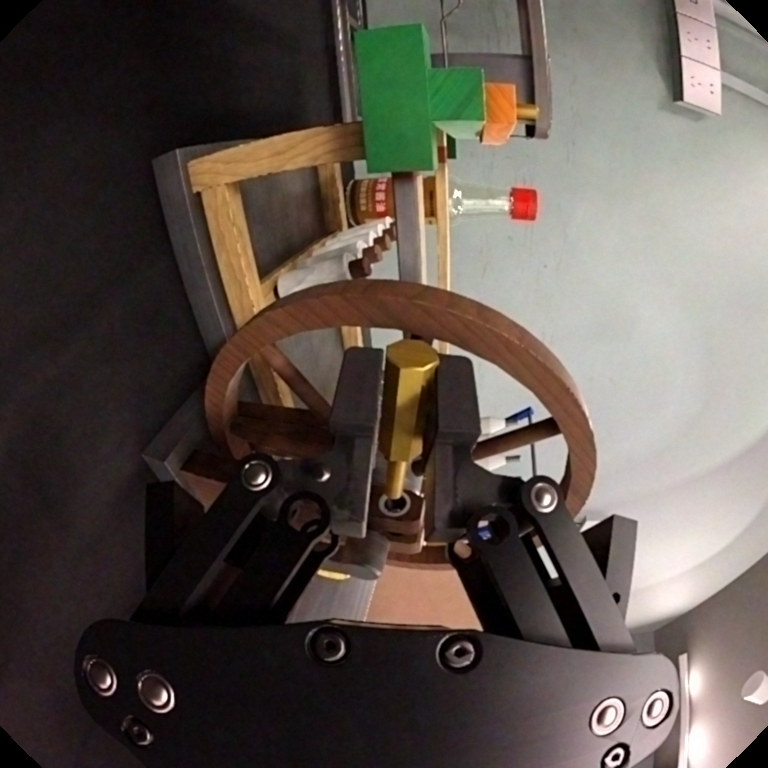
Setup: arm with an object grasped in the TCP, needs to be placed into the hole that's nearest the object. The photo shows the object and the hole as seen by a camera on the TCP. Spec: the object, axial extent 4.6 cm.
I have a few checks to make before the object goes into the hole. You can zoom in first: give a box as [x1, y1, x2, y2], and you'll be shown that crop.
[330, 420, 460, 550]
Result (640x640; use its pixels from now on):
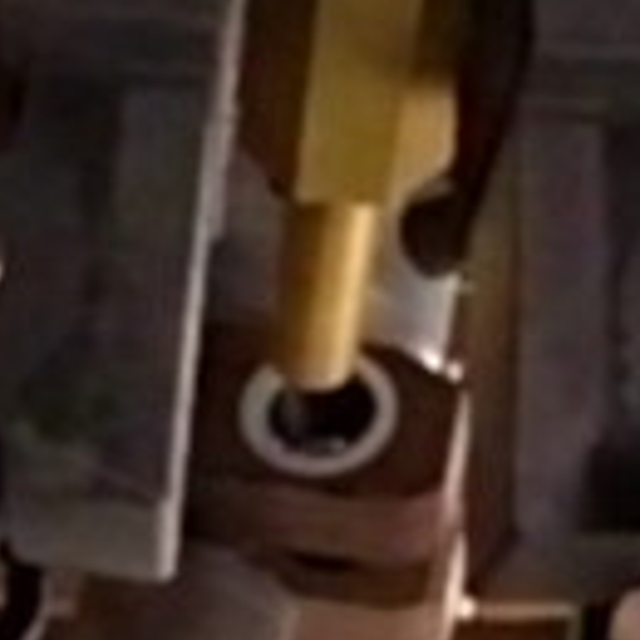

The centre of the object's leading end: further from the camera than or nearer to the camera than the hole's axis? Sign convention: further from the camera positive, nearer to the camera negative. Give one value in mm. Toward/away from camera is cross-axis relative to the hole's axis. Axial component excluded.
0.0

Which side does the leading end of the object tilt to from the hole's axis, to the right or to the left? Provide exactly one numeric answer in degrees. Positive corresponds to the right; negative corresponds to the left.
-9.5

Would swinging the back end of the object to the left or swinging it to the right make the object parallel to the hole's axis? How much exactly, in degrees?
Left, 9.5°

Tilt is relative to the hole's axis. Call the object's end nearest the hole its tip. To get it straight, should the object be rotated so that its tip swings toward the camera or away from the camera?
Toward the camera

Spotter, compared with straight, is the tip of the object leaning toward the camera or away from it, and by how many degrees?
Away from the camera, 2.5°
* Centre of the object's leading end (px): x=310, y=360
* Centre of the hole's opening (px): x=318, y=410
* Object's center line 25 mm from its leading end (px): x=354, y=54
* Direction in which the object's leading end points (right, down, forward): [-0.06, 0.78, 0.62]

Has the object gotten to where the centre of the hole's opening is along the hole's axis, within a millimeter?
No
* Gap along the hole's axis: 5.1 mm
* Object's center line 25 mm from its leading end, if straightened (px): x=261, y=46
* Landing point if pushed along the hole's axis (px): x=318, y=410
